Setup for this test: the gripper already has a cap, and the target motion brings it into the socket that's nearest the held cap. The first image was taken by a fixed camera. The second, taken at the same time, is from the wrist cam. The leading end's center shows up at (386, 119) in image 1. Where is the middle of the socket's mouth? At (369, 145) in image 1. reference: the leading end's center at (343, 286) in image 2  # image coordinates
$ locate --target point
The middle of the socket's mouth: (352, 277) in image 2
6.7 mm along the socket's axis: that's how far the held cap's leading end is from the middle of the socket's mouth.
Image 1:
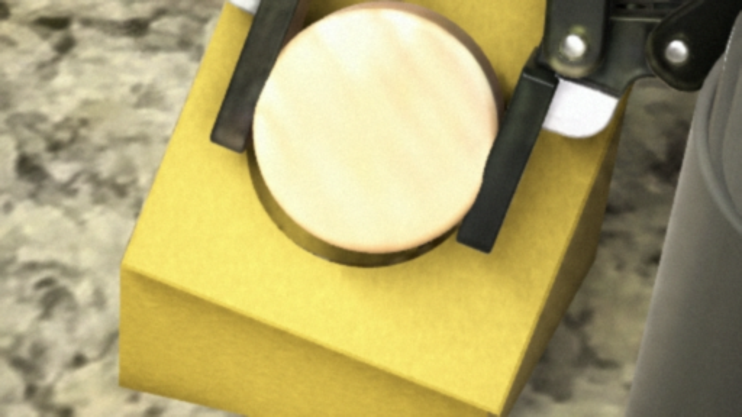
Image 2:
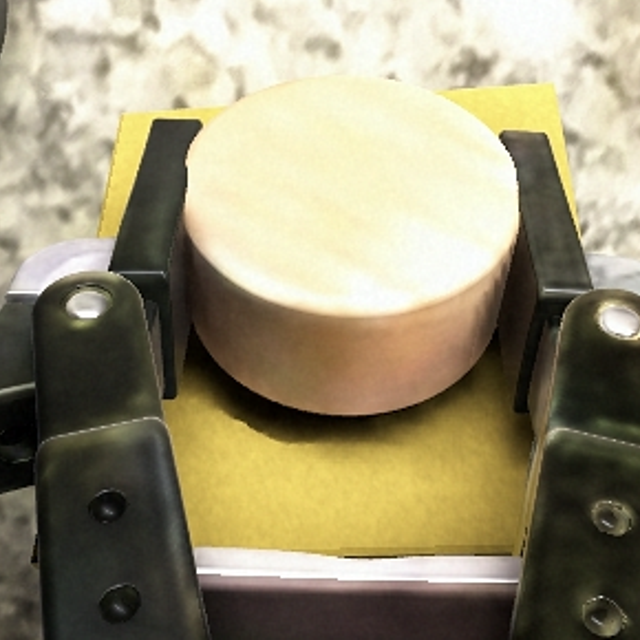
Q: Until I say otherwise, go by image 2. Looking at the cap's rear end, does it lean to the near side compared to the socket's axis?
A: no
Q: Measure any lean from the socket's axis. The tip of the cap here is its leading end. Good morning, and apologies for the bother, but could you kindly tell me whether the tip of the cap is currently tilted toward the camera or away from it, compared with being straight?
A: Toward
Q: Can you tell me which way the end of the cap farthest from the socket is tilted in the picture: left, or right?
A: Right
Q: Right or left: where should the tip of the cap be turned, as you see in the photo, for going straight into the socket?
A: right
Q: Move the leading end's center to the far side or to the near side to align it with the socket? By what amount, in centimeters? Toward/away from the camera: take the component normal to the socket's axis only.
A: far side, 0.57 cm
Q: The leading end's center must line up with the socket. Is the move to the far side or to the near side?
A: far side
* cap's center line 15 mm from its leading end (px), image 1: (378, 127)
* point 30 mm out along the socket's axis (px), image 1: (383, 149)
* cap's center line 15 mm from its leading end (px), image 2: (347, 216)
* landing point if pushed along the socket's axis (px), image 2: (348, 309)
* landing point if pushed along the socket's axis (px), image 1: (383, 119)
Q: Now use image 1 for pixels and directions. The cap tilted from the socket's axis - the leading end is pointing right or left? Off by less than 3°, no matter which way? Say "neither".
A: right
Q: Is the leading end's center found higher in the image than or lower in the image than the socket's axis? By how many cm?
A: higher, 0.52 cm
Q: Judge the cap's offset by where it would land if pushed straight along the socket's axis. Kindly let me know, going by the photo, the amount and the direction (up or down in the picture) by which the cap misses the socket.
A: Up, 5.2 mm
